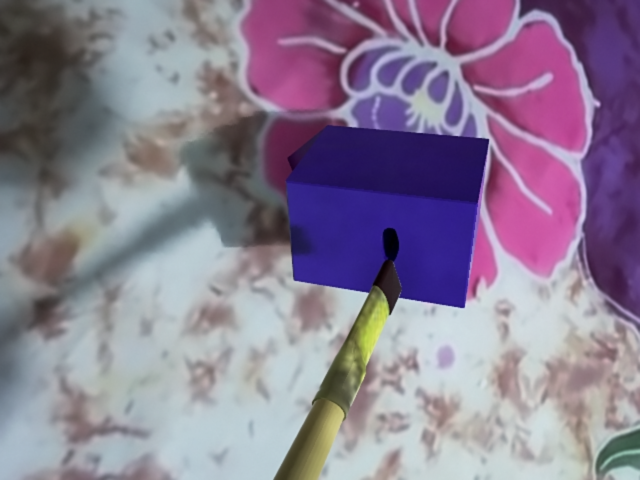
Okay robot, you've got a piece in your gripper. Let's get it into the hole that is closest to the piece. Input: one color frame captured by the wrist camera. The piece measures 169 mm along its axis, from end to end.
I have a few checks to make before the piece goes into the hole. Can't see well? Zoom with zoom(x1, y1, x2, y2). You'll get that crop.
zoom(280, 130, 530, 380)
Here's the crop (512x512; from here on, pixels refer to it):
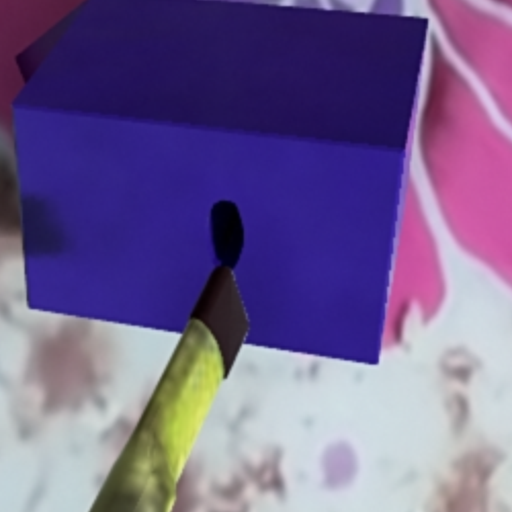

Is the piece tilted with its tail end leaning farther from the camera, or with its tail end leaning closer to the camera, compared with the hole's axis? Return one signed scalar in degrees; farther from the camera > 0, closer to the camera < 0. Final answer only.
7

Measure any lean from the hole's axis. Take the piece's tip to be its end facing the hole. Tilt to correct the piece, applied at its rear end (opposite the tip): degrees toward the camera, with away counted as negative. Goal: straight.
7°

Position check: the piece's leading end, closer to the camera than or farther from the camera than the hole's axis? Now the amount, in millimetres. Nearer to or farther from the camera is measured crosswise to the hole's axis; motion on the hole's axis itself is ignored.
Closer, 4.3 mm

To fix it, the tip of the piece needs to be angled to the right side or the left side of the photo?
It needs to be angled to the left side.

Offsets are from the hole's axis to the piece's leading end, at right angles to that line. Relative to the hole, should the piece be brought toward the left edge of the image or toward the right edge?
It should be brought toward the left edge.

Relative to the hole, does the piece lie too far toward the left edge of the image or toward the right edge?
It lies too far toward the right edge.

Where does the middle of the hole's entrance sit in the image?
(224, 235)

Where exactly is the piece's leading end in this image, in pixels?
(232, 294)

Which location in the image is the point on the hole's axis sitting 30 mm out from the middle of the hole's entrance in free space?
(169, 381)

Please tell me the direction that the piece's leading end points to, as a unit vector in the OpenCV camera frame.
[0.39, -0.60, 0.70]

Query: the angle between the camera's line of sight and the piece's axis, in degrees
45 degrees

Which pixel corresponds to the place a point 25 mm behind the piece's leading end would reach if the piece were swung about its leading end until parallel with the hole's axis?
(183, 437)
